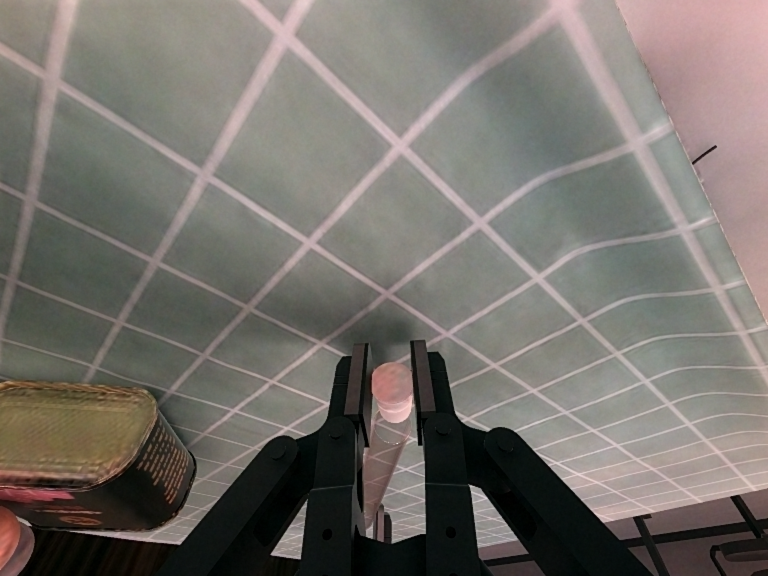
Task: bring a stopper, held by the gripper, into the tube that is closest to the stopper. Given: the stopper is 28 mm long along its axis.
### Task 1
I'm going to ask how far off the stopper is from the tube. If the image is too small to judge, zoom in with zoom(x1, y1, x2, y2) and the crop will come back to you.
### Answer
zoom(330, 340, 450, 460)
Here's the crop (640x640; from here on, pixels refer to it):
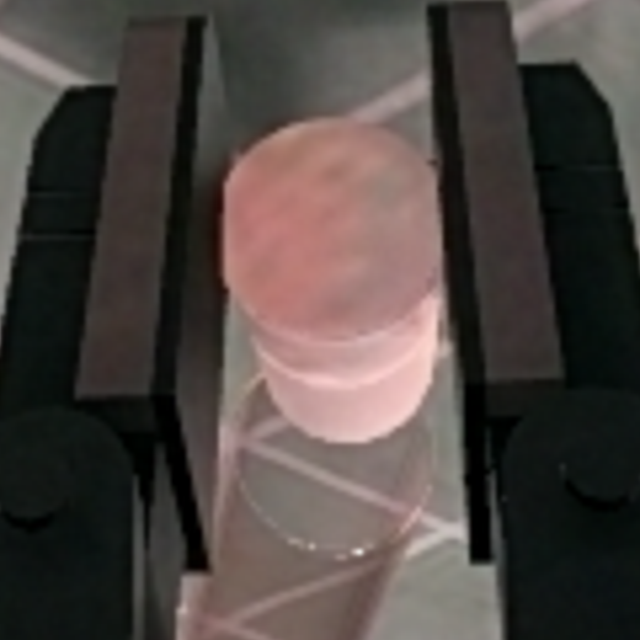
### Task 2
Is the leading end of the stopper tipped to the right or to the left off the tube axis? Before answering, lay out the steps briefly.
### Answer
Leading end at (348,360)
20 mm back along its center line: (336,264)
If it were straight, that would be at (382,250)
The difference has a component of 39.6 px to the left
At about 11.7 px/mm, that's 39.6 / 11.7 = 3.4 mm
Its back end leans asin(3.4 / 20) = 10° that way, so its leading end points to the right
Answer: right
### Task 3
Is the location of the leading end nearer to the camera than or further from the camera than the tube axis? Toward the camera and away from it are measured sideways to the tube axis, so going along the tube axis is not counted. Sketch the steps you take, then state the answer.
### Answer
Leading end at (348,360), tube at (331,445)
Gap along the axis ≈ 2.8 mm
Pushed straight in, it lands at (344,374)
Its miss has a component of 70.8 px further from the camera
Scale that way ≈ 10.1 px/mm
Offset = 70.8 / 10.1 = 7.0 mm
Answer: further
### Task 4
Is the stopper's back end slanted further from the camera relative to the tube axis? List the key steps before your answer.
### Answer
Leading end at (348,360)
20 mm back along its center line: (336,264)
If it were straight, that would be at (382,250)
The difference has a component of 25.8 px nearer to the camera
At about 10.28 px/mm, that's 25.8 / 10.28 = 2.5 mm
Its back end leans asin(2.5 / 20) = 7° that way, so its leading end points further from the camera
Answer: no
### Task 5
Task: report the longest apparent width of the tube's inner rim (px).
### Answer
199 px
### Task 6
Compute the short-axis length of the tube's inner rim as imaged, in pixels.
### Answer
184 px
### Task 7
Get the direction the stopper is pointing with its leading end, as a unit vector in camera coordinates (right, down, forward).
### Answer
[0.08, 0.68, 0.73]
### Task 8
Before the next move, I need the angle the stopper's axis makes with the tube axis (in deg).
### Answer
12 deg
